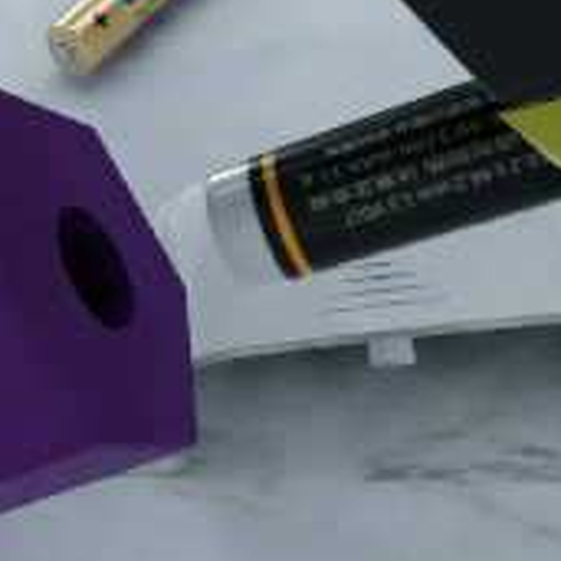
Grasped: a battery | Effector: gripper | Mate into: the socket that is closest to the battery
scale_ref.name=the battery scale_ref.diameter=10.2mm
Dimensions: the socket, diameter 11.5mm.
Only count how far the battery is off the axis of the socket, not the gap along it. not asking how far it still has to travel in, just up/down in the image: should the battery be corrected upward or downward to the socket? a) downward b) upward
b
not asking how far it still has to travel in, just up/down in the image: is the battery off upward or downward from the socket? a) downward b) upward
a
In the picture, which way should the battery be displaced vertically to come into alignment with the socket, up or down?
Up
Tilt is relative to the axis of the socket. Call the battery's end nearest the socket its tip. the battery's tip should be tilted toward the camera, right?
no
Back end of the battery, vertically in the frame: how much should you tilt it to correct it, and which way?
6°, up
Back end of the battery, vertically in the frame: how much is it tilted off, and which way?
6°, down
